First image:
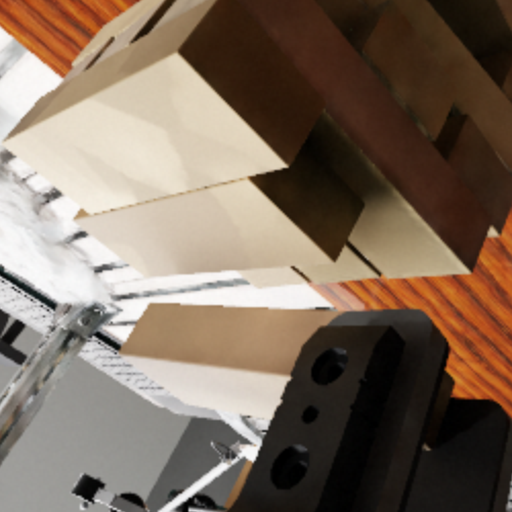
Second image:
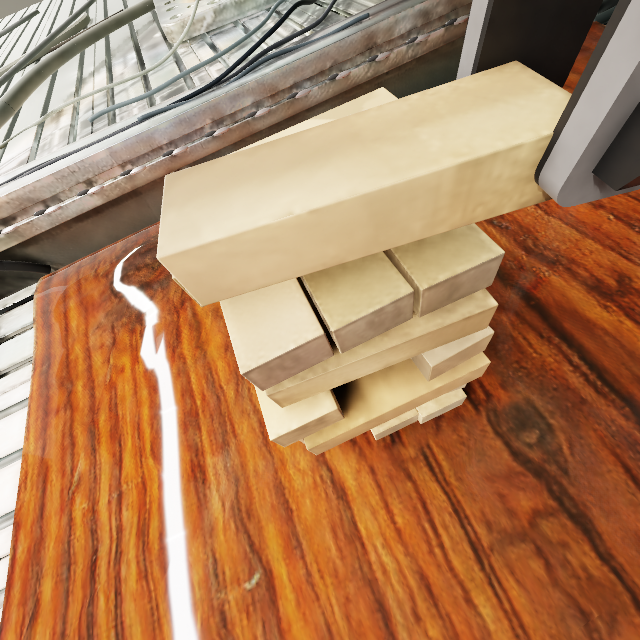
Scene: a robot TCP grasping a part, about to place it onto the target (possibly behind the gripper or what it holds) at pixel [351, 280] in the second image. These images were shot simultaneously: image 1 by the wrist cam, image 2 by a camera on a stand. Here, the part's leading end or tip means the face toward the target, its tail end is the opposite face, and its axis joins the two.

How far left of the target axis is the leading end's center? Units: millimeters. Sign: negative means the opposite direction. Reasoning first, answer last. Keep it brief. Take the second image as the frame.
Leading end at [359, 215], target at [351, 280]
Gap along the axis ≈ 22.5 mm
Pushed straight on, it lands at [368, 278]
Its miss has a component of 16.8 px right
Scale that way ≈ 3.56 px/mm
Offset = 16.8 / 3.56 = 4.7 mm
Answer: -4.7
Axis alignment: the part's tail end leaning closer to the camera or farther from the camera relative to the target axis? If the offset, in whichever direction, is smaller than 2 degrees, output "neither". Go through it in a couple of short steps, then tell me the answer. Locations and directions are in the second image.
Leading end at [359, 215]
10 mm back along its center line: [355, 173]
If it were straight, that would be at [353, 174]
The difference has a component of 0.2 px farther from the camera
At about 3.15 px/mm, that's 0.2 / 3.15 = 0.1 mm
Its tail end leans asin(0.1 / 10) = 1° that way, so its leading end points closer to the camera
Answer: neither
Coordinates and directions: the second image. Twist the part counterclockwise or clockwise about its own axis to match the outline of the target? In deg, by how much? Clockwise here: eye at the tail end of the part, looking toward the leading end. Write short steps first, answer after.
Across its leading end, its midline runs from [201, 264] to [525, 163]
Matched to the target, that would run from [201, 274] to [517, 156]
So it's rolled about 5° clockwise
Answer: Counterclockwise, 5 degrees
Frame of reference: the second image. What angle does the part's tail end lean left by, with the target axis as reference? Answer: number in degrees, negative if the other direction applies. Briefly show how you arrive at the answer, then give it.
Leading end at [359, 215]
10 mm back along its center line: [355, 173]
If it were straight, that would be at [353, 174]
The difference has a component of 1.7 px right
At about 5.28 px/mm, that's 1.7 / 5.28 = 0.3 mm
Its tail end leans asin(0.3 / 10) = 2° that way, so its leading end points left
Answer: -2
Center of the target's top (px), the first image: [312, 252]
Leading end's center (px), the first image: [287, 337]
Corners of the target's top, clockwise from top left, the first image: [244, 222], [317, 214], [382, 282], [308, 283]
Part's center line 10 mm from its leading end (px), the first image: [267, 377]
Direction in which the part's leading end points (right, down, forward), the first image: [0.37, -0.79, 0.49]
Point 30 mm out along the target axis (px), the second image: [332, 190]
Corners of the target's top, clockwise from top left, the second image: [298, 266], [376, 235], [414, 296], [323, 332]
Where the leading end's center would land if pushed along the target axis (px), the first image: [329, 255]
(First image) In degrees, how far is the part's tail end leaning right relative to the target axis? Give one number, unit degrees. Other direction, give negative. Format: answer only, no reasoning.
1
